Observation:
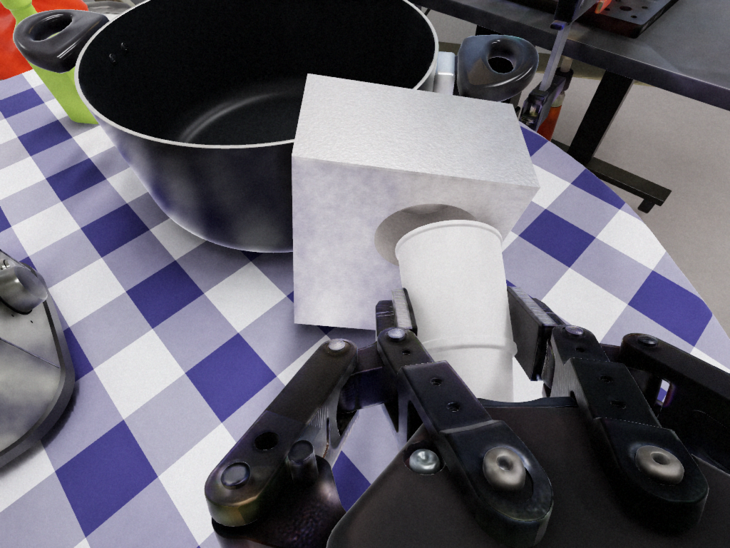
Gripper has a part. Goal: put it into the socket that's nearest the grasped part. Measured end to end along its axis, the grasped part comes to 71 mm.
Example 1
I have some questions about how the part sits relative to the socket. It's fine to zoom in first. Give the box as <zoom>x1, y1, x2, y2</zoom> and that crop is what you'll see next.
<zoom>250, 90, 580, 420</zoom>
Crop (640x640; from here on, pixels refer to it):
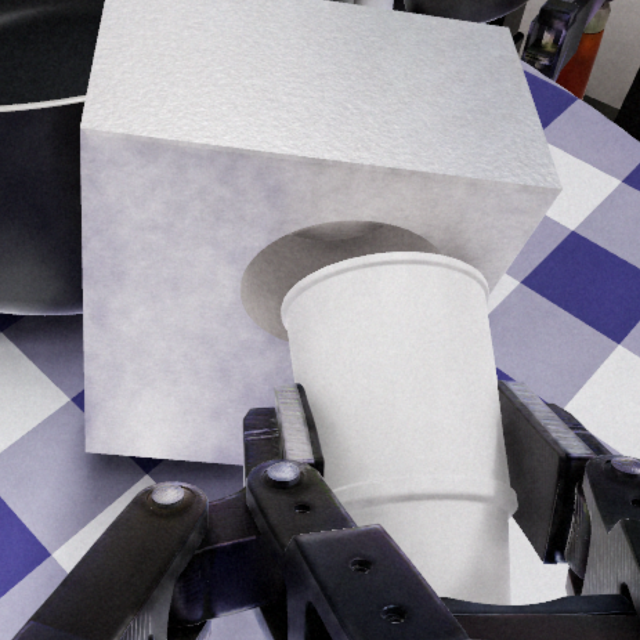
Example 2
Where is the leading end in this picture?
(382, 303)
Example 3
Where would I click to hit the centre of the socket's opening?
(343, 291)
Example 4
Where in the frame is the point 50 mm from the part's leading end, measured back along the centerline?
(410, 523)
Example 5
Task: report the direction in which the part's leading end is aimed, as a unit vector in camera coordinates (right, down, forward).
[-0.02, -0.91, 0.42]
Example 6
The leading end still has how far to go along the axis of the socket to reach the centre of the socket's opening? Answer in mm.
5.2 mm
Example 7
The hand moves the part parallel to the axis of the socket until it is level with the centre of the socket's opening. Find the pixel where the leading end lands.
(380, 286)
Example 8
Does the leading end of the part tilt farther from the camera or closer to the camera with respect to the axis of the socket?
Closer
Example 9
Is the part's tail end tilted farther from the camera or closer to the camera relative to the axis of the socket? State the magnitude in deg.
Farther, 10 degrees
